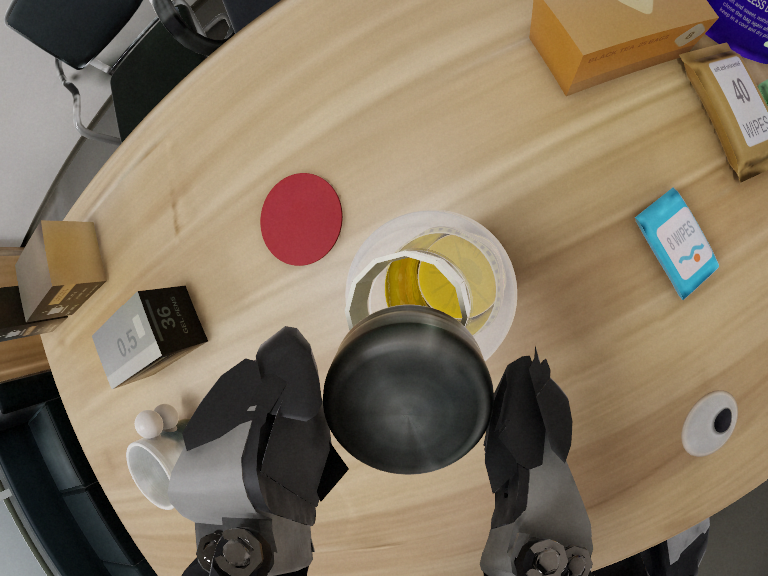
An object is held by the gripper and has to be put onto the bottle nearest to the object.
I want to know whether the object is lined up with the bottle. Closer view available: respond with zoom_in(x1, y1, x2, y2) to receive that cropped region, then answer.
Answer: zoom_in(240, 156, 660, 576)
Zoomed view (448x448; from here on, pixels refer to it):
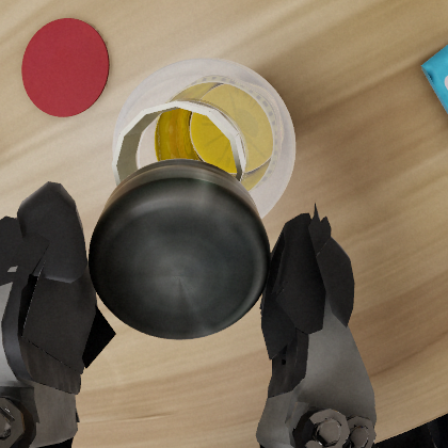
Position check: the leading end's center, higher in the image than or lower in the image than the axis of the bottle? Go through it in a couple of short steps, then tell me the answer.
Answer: Leading end at [180, 235], bottle at [174, 169]
Gap along the axis ≈ 5.7 mm
Pushed straight on, it lands at [184, 229]
Its miss has a component of 59.6 px toward the bottom of the picture
Scale that way ≈ 3.64 px/mm
Offset = 59.6 / 3.64 = 16.4 mm
Final answer: lower
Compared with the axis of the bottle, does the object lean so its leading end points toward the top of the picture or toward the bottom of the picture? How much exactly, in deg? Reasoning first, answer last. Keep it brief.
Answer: Leading end at [180, 235]
10 mm back along its center line: [179, 254]
If it were straight, that would be at [171, 248]
The difference has a component of 5.2 px toward the bottom of the picture
At about 3.96 px/mm, that's 5.2 / 3.96 = 1.3 mm
Its tail end leans asin(1.3 / 10) = 7° that way, so its leading end points toward the top of the picture
Final answer: up, 7 degrees
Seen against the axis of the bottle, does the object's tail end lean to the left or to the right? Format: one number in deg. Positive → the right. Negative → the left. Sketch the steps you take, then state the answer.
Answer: Leading end at [180, 235]
10 mm back along its center line: [179, 254]
If it were straight, that would be at [171, 248]
The difference has a component of 8.5 px to the right
At about 4.18 px/mm, that's 8.5 / 4.18 = 2.0 mm
Its tail end leans asin(2.0 / 10) = 12° that way, so its leading end points to the left
Final answer: 12
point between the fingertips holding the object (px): [183, 221]
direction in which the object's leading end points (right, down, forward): [0.07, -0.22, 0.97]
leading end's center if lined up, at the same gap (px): [169, 172]
